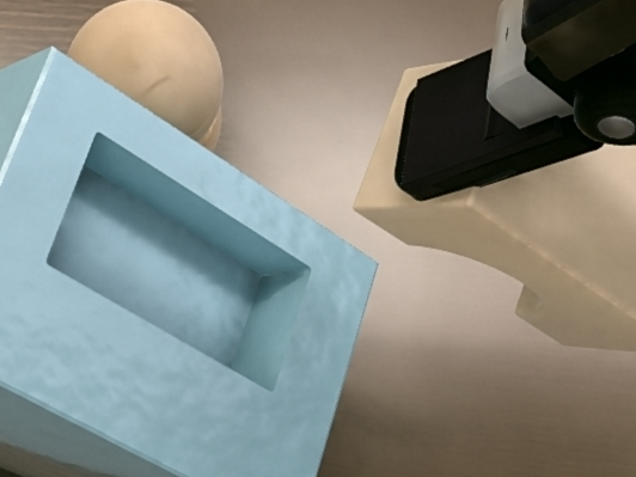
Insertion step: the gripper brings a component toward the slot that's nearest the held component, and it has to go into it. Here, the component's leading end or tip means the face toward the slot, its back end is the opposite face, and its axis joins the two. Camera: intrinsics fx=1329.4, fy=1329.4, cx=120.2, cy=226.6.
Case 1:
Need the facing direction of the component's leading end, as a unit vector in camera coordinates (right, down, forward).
[-0.50, 0.01, 0.86]
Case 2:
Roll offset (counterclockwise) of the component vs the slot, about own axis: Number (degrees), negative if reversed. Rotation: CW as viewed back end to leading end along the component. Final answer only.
+1
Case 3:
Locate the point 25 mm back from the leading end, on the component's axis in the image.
(592, 210)
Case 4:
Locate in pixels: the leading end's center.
(486, 212)
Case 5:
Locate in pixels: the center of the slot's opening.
(187, 265)
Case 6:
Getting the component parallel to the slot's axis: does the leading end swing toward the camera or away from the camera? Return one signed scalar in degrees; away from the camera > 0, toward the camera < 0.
-4
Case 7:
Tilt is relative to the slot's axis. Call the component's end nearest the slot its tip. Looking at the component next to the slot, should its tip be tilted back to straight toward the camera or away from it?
Its tip should be tilted back toward the camera.
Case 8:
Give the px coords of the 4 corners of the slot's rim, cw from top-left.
(96, 130), (312, 268), (273, 393), (44, 263)
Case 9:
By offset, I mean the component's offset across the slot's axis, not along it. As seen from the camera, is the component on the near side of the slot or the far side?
far
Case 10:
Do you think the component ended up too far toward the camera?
No
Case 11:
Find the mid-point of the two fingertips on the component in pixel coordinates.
(515, 229)
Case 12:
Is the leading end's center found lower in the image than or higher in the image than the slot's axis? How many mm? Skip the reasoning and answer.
Higher, 1 mm
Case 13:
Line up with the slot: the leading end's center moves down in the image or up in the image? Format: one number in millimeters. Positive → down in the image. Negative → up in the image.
+1
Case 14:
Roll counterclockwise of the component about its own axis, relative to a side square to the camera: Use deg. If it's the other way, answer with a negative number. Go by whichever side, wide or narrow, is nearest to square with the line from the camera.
-28
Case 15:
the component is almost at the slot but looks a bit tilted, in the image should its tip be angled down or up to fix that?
its tip should be angled down.
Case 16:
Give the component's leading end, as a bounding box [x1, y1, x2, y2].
[349, 67, 606, 347]
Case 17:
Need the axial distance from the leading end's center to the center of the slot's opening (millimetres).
50 mm
